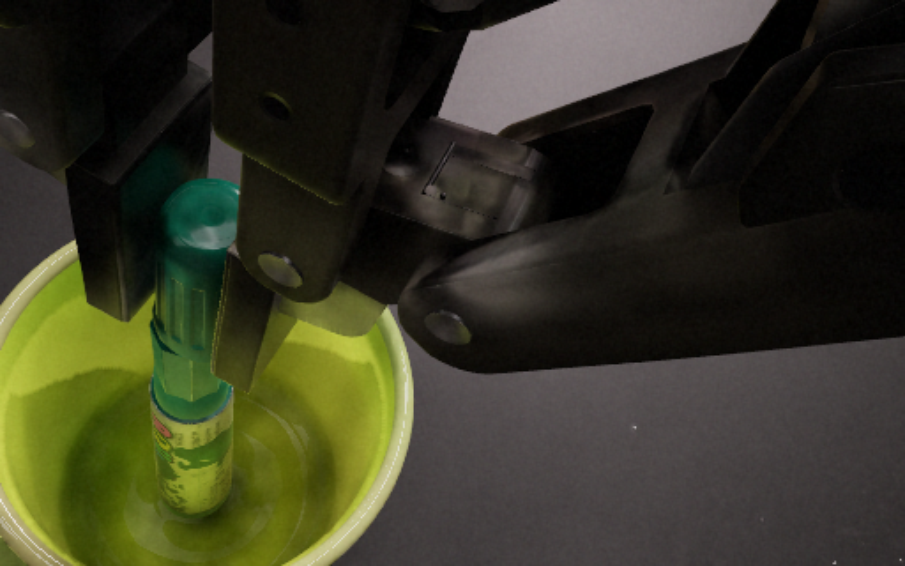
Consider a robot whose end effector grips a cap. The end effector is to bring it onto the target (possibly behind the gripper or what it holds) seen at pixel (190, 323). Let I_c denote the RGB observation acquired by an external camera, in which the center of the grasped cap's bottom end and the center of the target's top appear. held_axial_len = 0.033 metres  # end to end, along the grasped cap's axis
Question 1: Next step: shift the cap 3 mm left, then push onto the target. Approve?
Yes. It's already straight, so go ahead.
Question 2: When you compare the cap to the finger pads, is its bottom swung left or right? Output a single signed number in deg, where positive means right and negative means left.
1
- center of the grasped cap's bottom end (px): (208, 315)
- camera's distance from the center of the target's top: 14.6 cm
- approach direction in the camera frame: [-0.26, 0.45, 0.85]
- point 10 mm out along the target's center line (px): (189, 297)
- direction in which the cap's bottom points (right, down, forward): [-0.27, 0.44, 0.86]
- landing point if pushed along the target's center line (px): (208, 322)
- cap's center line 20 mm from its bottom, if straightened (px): (209, 259)
